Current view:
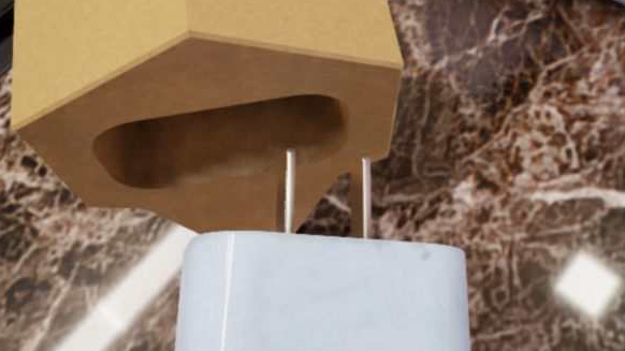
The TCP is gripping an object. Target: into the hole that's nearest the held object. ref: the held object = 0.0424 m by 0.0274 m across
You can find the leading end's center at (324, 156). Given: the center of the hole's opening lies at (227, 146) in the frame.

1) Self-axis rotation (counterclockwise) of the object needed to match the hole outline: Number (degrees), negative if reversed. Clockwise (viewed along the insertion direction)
17
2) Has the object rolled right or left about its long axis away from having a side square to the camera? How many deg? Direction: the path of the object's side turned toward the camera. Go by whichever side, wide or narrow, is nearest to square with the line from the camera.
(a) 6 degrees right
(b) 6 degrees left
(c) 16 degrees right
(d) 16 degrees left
c
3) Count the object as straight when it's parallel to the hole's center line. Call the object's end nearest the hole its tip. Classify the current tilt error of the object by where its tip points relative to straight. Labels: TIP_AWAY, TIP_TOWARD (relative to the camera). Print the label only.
TIP_TOWARD
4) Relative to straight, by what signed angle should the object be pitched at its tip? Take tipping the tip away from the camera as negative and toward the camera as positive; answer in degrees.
-7°
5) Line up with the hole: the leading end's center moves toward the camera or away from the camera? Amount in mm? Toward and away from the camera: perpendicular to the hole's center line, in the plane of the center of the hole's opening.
away, 5.3 mm
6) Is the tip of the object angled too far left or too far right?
Too far right
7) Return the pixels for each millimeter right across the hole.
5.7
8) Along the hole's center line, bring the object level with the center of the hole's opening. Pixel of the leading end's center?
(317, 118)
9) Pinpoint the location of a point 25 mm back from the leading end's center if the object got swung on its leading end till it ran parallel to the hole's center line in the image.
(352, 306)
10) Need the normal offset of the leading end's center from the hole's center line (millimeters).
16.9 mm
